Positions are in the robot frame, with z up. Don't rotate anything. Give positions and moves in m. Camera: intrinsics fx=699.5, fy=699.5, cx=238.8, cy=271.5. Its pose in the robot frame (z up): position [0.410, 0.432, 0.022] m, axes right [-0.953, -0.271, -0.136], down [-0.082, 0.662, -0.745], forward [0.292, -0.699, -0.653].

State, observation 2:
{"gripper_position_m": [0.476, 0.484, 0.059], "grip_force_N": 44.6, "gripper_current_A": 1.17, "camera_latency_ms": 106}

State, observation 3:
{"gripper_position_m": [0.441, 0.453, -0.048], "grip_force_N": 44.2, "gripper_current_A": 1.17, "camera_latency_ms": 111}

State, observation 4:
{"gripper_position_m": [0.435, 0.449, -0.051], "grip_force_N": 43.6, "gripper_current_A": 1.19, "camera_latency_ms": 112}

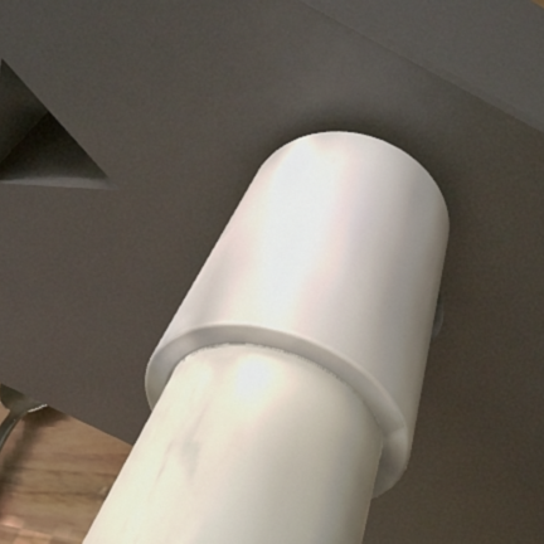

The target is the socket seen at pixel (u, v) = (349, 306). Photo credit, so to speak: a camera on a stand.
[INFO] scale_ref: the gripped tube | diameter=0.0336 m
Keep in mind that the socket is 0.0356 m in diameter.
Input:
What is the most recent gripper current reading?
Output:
1.19 A
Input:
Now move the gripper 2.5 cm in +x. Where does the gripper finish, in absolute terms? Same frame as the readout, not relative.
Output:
[0.460, 0.449, -0.051]
